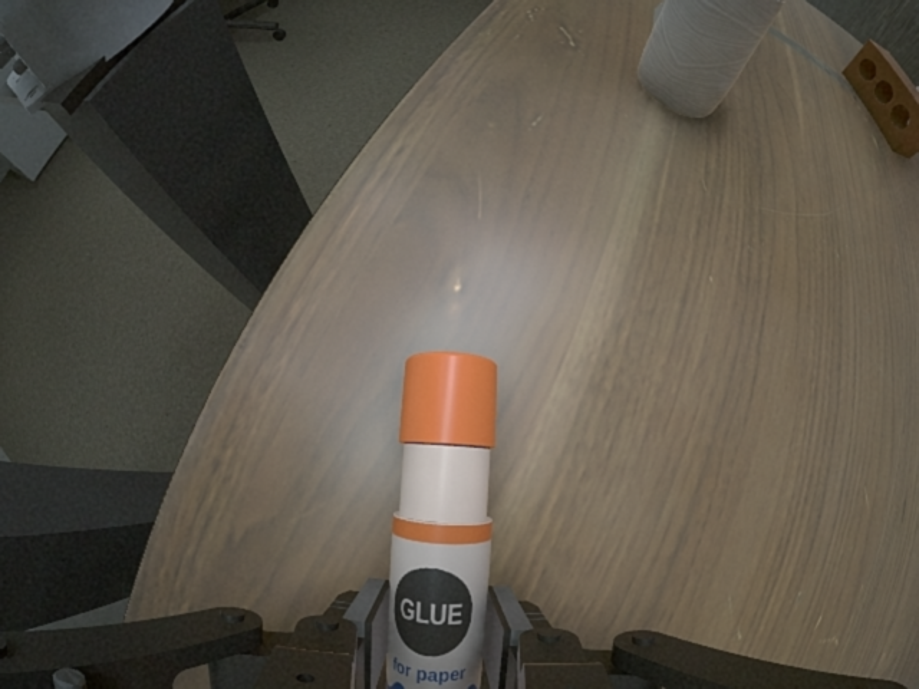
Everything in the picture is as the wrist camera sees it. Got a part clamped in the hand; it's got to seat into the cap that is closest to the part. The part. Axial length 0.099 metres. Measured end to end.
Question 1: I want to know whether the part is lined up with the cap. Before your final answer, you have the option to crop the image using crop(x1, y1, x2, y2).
crop(260, 349, 600, 689)
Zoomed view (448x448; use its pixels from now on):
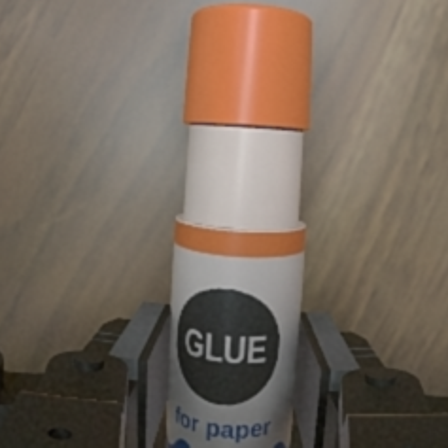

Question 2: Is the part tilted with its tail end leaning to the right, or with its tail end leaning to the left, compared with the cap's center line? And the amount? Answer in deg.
0 degrees

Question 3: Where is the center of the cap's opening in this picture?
(246, 127)

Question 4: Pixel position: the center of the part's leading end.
(246, 129)

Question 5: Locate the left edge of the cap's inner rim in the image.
(188, 123)

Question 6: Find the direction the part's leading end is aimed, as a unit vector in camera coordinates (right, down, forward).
[0.06, -0.96, 0.27]

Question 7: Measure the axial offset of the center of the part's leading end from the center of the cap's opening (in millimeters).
0.6

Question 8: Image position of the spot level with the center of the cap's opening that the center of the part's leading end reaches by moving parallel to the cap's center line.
(246, 127)

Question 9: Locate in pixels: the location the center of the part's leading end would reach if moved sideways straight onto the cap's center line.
(246, 129)
